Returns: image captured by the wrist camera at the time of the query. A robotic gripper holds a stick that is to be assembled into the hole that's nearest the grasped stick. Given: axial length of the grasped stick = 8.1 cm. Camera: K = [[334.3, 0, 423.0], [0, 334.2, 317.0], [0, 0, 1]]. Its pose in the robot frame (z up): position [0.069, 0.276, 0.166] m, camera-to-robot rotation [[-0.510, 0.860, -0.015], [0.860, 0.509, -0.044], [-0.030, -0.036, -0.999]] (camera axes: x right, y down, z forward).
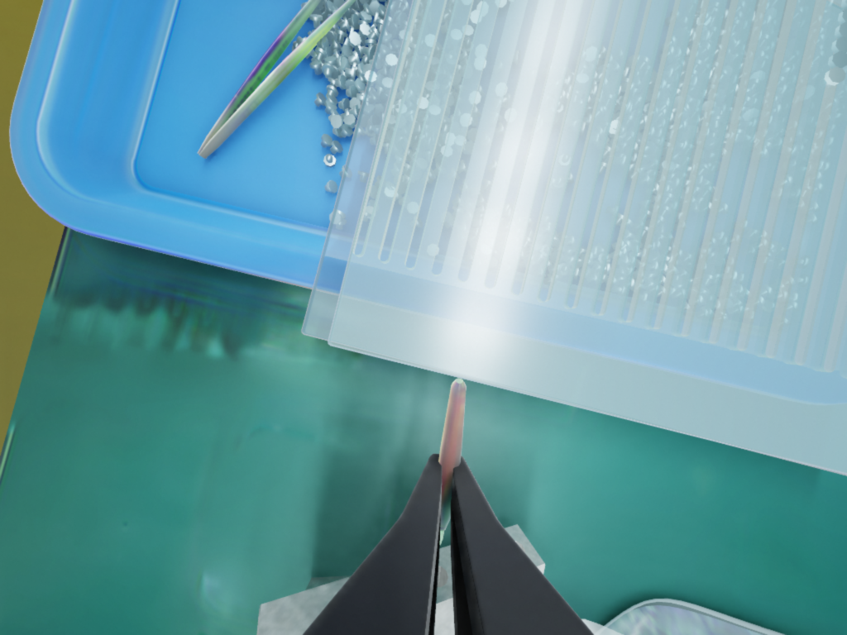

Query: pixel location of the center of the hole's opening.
(437, 576)

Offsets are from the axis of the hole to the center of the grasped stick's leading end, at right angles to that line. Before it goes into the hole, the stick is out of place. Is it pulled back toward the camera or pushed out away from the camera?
Pushed out

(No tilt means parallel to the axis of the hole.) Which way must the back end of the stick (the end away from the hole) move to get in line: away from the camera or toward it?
Away from the camera

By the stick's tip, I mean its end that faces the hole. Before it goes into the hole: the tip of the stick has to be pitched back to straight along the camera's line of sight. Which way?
Toward the lens

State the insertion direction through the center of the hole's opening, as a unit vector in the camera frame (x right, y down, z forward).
[-0.05, 0.96, 0.29]

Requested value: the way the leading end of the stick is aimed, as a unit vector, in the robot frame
[0.73, 0.37, -0.58]

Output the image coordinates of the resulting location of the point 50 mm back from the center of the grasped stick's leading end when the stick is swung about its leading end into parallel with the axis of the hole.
(448, 425)

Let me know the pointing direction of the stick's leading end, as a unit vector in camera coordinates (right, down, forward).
[-0.03, 0.84, 0.55]

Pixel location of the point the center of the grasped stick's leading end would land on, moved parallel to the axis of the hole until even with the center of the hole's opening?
(437, 567)

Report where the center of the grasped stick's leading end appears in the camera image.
(439, 543)

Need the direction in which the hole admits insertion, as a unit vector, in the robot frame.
[0.84, 0.43, -0.32]

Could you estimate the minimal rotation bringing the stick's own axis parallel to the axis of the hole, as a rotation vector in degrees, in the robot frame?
[8, -15, 0]

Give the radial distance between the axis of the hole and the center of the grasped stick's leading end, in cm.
0.3 cm

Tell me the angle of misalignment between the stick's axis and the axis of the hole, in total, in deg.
16°
